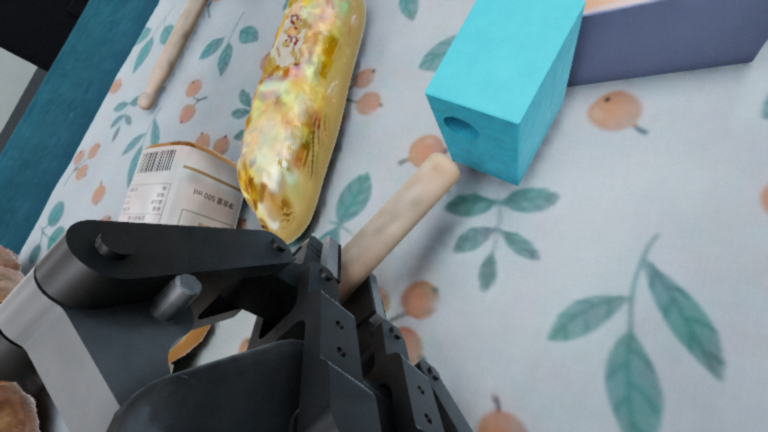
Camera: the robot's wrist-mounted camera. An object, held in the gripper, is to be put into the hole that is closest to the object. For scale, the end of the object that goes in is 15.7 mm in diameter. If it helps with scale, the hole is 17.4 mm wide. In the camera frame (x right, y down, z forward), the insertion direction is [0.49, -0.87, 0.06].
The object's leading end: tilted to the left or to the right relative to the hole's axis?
Right
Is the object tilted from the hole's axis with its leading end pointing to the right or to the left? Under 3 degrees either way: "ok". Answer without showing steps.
Right
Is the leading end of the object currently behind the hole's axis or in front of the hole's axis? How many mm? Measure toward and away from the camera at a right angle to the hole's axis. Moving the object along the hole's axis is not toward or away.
4 mm in front
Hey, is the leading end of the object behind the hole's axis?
No
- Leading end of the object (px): (451, 160)
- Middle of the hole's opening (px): (461, 128)
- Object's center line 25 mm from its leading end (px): (410, 203)
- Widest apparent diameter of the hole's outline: 39 px
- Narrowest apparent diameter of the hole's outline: 15 px
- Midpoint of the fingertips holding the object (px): (335, 277)
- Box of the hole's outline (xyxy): [443, 116, 479, 139]
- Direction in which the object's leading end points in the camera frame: [0.69, -0.73, 0.05]
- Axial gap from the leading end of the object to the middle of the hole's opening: 16 mm
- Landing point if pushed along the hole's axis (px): (469, 127)
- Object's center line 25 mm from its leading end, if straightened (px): (422, 211)
